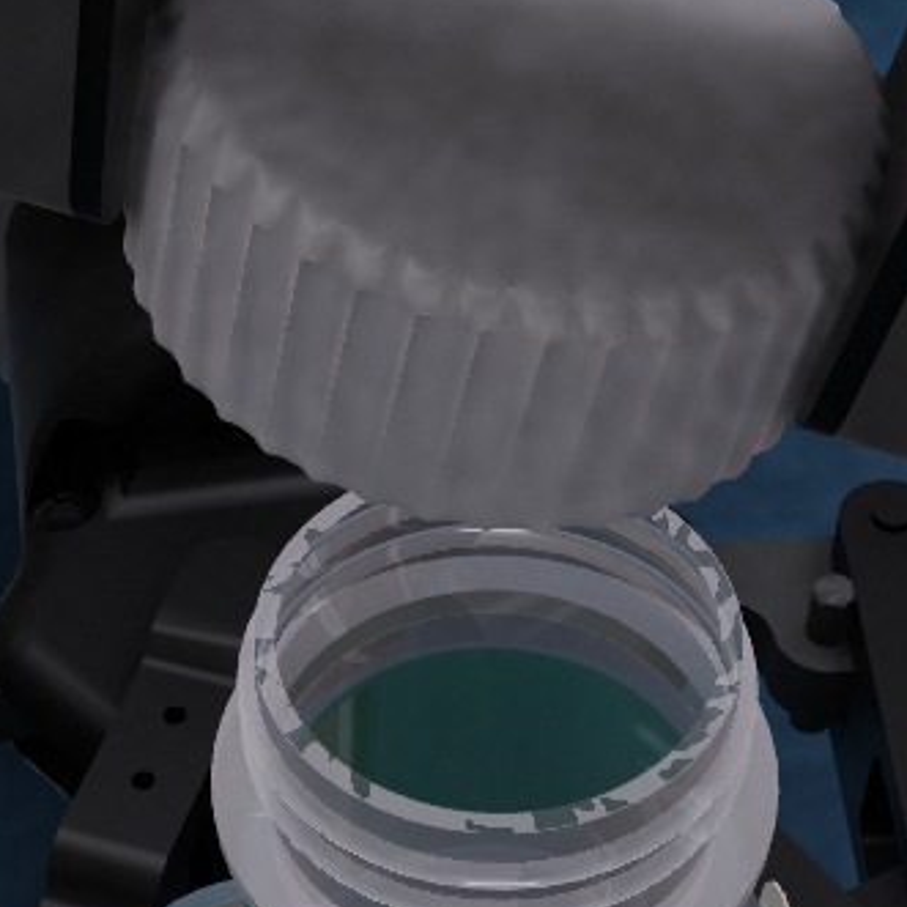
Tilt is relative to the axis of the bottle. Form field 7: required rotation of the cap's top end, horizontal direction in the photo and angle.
Left, 11.5°

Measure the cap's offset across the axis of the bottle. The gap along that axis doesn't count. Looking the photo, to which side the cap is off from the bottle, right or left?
Left

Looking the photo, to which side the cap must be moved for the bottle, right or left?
Right

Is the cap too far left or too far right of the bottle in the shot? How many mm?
Left, 1.5 mm
